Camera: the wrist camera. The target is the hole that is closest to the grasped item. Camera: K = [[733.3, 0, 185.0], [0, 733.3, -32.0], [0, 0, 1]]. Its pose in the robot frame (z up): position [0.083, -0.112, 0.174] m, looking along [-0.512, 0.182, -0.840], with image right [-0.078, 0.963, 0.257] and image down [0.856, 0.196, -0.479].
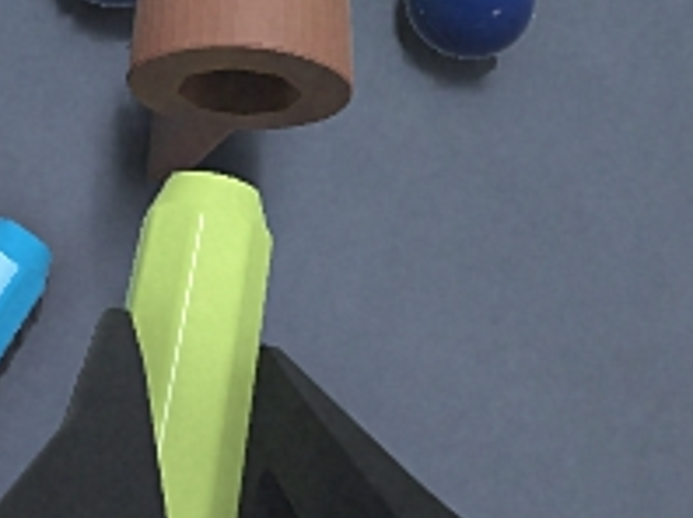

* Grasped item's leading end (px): [214, 184]
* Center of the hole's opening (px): [238, 93]
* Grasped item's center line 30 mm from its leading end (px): [175, 410]
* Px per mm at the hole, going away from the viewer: 2.2
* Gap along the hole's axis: 16 mm
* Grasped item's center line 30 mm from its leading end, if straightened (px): [201, 414]
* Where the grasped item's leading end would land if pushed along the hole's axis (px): [220, 86]
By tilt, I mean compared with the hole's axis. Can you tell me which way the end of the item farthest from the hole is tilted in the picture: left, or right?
Left
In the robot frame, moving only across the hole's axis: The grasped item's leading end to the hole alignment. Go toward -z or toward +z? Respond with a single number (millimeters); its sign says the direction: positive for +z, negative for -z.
-2
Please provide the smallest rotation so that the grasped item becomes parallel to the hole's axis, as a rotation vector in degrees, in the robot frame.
[0, -2, 6]
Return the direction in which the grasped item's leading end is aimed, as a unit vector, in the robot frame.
[-0.99, 0.11, 0.03]
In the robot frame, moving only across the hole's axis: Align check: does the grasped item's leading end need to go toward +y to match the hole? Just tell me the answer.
Yes
